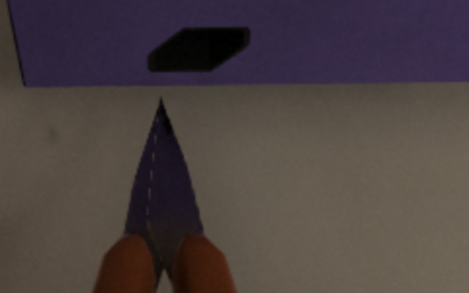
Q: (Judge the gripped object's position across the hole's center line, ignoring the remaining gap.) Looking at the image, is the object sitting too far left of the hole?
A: Yes
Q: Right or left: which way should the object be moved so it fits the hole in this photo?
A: right
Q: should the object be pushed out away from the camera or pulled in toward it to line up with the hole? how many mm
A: pulled in toward the camera, 5.2 mm
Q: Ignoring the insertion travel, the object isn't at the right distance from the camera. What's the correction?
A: Bring it closer to the camera.
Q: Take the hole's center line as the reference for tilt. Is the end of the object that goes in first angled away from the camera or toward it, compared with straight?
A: away
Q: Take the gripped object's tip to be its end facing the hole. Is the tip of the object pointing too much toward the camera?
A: No
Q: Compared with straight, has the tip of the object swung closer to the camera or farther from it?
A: farther
